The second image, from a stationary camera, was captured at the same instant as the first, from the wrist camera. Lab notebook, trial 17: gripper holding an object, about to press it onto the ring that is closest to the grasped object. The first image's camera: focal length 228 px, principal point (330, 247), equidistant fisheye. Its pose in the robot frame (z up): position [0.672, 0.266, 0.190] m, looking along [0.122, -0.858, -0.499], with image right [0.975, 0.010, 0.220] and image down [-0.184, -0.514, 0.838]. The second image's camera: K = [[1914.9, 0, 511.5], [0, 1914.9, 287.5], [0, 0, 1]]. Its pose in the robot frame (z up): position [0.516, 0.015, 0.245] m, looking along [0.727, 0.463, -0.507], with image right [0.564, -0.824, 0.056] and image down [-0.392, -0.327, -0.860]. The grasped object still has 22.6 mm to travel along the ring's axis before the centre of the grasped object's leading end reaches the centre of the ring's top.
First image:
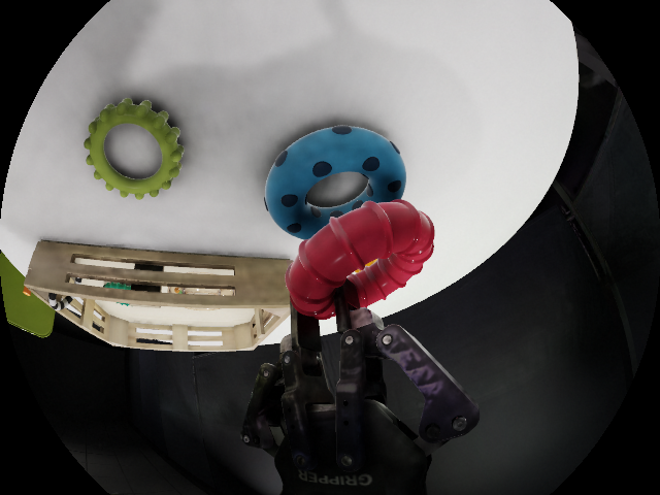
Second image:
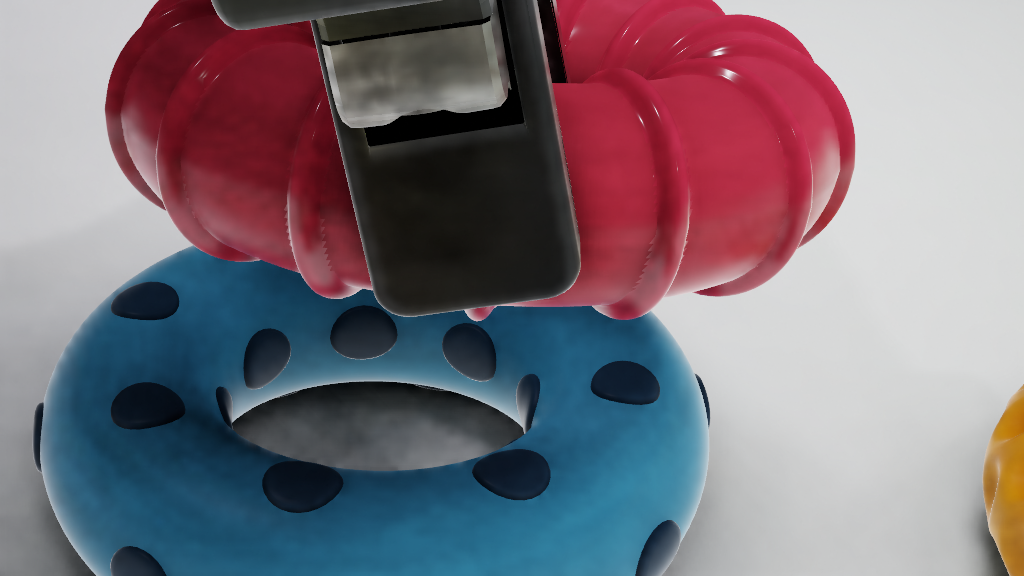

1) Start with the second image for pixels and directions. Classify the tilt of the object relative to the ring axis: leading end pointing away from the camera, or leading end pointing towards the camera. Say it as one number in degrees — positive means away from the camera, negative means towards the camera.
-11
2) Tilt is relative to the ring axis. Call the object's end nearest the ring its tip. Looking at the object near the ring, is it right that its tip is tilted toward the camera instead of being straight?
Yes
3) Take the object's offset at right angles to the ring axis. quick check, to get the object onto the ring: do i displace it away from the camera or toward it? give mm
away from the camera, 7.0 mm
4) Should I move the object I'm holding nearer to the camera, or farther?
I should move it farther.
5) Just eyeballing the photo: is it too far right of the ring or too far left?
It's too far right.
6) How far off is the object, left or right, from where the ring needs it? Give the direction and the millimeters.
12.5 mm right
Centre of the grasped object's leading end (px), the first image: (353, 249)
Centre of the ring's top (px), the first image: (343, 208)
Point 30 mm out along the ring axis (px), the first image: (357, 247)
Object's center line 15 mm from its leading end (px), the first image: (364, 267)
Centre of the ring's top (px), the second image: (378, 334)
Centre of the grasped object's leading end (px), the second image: (473, 223)
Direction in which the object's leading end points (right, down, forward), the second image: [-0.09, 0.94, 0.33]
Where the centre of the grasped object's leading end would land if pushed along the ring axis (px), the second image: (466, 364)
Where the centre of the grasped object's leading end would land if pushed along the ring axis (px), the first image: (344, 221)
